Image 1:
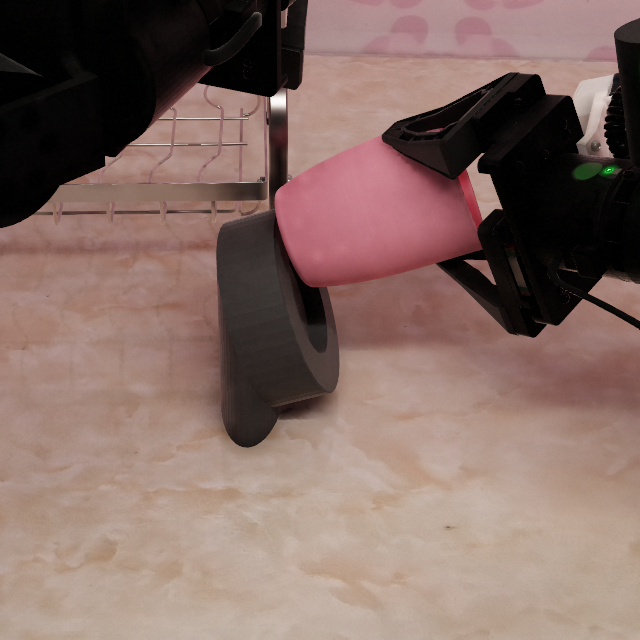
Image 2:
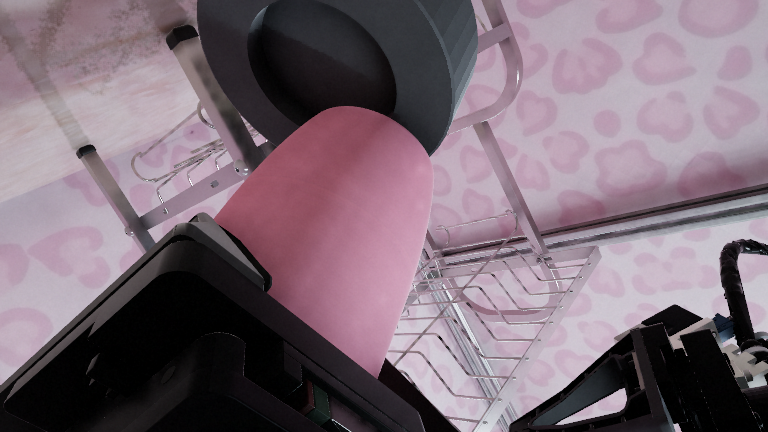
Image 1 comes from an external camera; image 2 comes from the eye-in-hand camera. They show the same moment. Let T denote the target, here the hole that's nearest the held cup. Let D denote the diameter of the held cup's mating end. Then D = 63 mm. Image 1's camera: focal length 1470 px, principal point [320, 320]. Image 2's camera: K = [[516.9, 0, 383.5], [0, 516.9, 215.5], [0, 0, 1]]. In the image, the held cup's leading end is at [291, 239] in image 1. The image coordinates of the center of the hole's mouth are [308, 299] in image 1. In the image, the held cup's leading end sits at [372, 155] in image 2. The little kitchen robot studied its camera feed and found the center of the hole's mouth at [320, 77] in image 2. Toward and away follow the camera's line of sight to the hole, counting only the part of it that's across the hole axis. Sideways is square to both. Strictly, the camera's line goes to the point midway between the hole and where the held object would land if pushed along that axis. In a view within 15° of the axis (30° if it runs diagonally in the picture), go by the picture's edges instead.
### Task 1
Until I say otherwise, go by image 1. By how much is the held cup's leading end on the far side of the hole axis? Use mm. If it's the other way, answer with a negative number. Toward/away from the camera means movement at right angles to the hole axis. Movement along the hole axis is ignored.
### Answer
-17.2
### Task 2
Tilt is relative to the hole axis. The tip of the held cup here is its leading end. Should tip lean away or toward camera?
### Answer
away
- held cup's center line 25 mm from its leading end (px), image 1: [333, 225]
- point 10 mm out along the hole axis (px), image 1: [325, 294]
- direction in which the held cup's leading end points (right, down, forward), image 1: [-0.93, 0.31, 0.19]
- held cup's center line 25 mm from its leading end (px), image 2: [348, 198]
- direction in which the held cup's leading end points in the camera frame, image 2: [0.38, -0.76, 0.53]
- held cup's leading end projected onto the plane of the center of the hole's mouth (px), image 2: [375, 149]
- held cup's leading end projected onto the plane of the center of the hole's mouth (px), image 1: [285, 241]
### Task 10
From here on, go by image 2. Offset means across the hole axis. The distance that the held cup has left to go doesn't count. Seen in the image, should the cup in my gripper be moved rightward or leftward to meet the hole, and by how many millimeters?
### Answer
Leftward, 35.1 mm
